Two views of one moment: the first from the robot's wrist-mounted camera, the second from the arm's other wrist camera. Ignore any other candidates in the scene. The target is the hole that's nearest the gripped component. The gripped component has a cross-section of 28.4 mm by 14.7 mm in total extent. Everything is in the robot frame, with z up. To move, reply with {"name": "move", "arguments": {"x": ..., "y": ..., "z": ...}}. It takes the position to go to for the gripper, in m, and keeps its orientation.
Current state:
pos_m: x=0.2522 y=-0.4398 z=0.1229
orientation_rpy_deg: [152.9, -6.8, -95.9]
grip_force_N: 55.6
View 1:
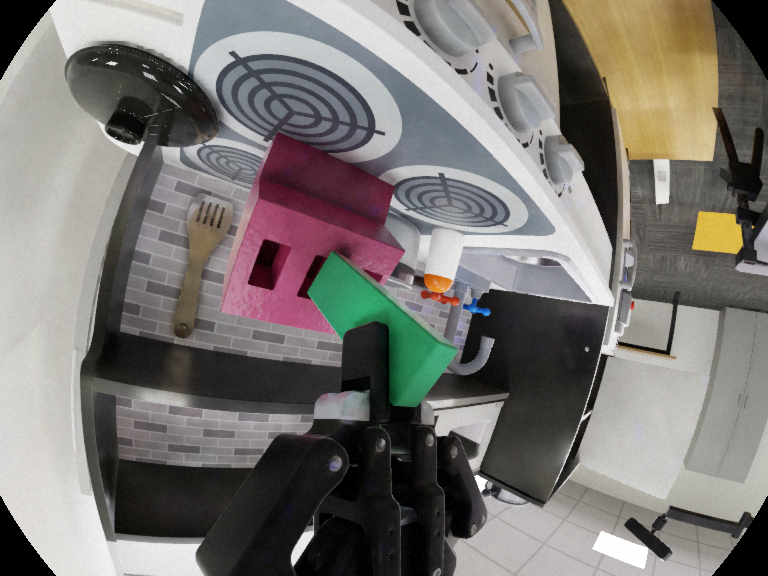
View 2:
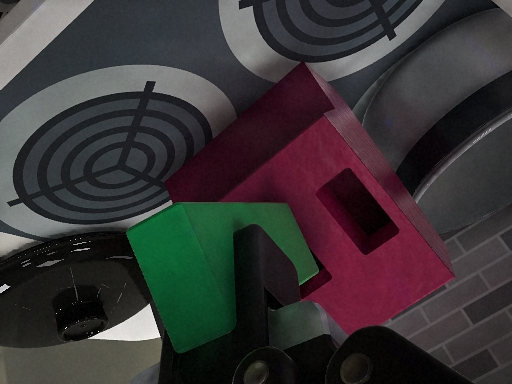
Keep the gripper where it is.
{"name": "move", "arguments": {"x": 0.2522, "y": -0.4398, "z": 0.1229}}
